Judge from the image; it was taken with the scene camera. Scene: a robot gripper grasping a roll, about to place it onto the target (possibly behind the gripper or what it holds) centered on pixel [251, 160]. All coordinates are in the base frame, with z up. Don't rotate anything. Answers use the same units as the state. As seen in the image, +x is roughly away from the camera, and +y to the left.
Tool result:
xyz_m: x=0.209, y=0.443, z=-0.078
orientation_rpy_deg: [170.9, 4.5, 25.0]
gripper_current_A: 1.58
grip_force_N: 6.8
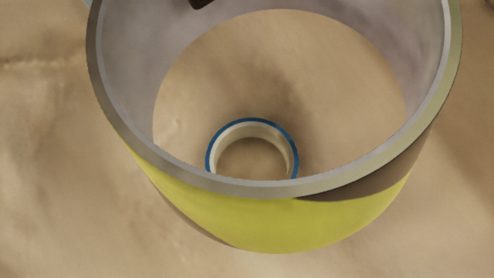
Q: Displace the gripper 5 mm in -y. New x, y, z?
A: x=0.209, y=0.438, z=-0.078
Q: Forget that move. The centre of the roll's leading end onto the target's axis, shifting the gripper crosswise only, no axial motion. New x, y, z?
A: x=0.207, y=0.451, z=-0.078
